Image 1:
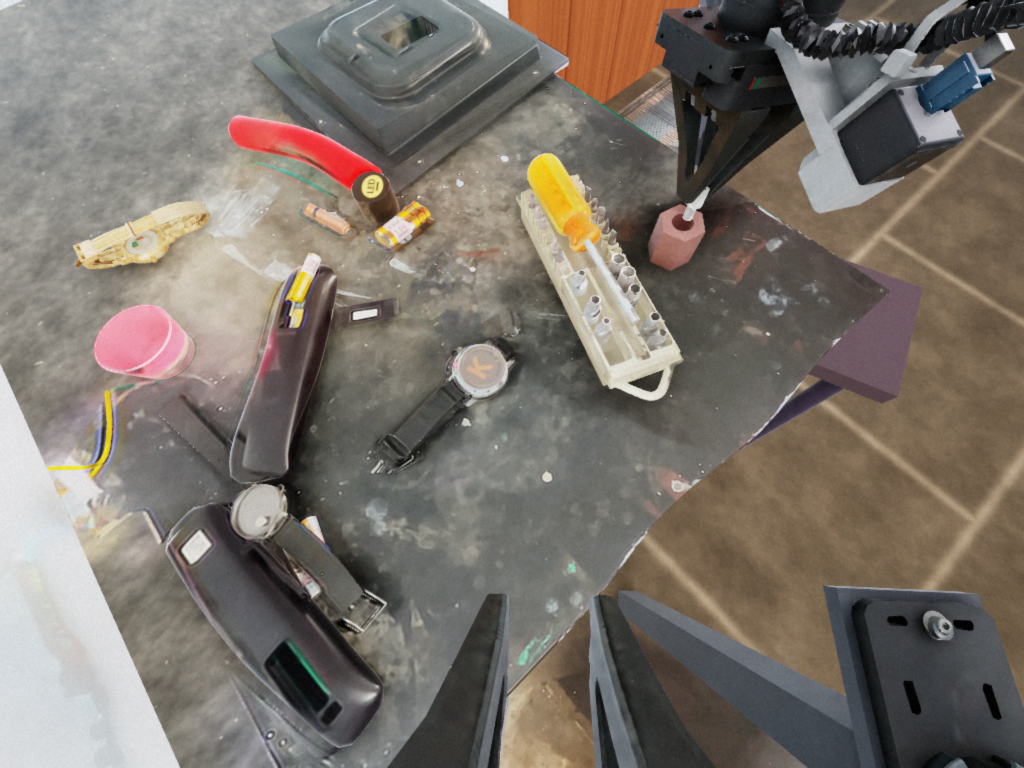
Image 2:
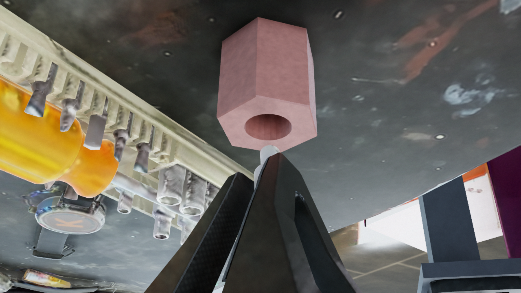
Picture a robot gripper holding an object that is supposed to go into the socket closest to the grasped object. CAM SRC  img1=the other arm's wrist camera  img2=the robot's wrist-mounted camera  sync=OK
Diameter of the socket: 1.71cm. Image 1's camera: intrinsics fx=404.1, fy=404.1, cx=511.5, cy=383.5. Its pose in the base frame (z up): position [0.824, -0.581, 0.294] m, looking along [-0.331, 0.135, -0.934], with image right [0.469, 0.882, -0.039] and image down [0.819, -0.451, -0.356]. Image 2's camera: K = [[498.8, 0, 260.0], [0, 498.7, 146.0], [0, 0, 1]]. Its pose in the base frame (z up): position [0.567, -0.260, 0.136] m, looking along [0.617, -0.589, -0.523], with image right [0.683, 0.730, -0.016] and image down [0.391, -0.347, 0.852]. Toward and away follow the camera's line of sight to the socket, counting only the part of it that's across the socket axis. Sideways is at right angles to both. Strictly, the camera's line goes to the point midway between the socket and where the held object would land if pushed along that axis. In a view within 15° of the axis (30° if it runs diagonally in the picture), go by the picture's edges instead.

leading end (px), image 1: (686, 218)
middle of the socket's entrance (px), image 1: (682, 222)
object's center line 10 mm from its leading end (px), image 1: (692, 206)
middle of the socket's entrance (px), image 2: (268, 127)
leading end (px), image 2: (269, 151)
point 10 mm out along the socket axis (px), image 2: (267, 151)
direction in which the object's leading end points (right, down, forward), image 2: [-0.03, -0.66, 0.75]
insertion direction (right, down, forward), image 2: [0.02, -0.85, 0.52]
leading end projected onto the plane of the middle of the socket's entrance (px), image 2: (269, 133)
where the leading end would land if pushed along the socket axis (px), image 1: (683, 226)

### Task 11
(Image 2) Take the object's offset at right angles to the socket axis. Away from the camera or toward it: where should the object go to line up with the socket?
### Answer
Toward it

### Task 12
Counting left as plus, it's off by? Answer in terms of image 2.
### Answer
-0.7 mm

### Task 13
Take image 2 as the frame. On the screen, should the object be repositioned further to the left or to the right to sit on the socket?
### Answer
It should be repositioned further to the left.

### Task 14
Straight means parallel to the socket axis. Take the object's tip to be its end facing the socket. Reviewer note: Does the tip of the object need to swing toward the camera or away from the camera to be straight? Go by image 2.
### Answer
The tip needs to swing 17.4° toward the camera.

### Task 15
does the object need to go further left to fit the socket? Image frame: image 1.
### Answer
yes
